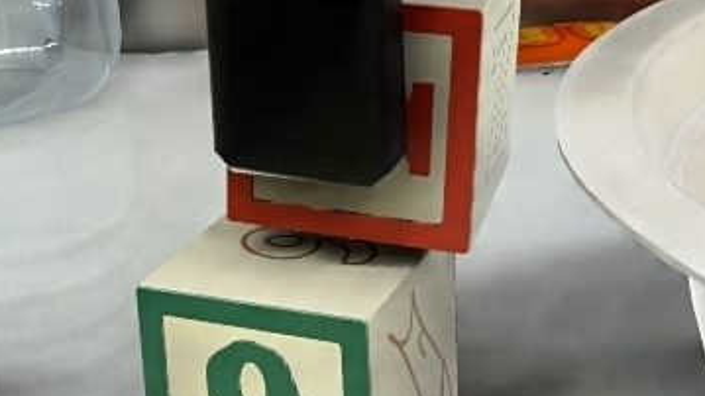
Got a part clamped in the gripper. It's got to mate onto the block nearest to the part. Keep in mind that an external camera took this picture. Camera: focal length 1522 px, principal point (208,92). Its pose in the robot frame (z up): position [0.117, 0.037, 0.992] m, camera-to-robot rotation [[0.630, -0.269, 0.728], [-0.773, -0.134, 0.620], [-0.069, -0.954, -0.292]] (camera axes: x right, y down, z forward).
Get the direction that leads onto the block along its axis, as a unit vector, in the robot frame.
[0.00, 0.00, -1.00]
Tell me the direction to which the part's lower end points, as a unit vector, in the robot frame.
[-0.01, 0.08, -1.00]
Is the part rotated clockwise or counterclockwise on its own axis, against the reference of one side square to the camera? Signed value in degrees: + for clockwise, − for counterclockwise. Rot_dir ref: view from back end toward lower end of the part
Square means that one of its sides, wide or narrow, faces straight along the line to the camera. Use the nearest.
12
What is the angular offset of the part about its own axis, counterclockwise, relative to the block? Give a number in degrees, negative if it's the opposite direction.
8
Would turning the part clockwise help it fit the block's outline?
Yes.
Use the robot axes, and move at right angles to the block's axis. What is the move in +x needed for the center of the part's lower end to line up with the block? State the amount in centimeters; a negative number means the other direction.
-1.26
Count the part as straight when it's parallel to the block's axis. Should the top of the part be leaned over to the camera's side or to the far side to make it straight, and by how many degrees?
To the far side, 2 degrees.
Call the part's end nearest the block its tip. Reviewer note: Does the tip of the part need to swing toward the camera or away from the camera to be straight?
The tip needs to swing 2° toward the camera.
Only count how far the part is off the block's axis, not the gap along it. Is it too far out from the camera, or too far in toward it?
Too far out from the camera, 8.7 mm.
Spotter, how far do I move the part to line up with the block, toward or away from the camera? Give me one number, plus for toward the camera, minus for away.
+8.7 mm
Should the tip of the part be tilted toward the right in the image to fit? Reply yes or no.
yes
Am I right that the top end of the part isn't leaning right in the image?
No
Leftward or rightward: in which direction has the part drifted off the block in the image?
Rightward
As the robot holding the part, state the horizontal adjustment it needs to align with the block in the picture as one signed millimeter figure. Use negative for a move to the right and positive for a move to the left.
+9.6 mm
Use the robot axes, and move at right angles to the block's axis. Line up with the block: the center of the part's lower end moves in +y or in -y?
+y
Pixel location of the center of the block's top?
(299,251)
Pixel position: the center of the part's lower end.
(374,190)
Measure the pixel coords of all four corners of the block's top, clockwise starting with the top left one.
(132,285), (244,195), (457,220), (368,321)
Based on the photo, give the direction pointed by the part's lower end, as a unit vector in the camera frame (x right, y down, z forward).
[0.00, 0.94, 0.34]
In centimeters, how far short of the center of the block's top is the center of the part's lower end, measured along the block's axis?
0.43 cm
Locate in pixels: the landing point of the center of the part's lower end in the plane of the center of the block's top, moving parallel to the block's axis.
(375,221)
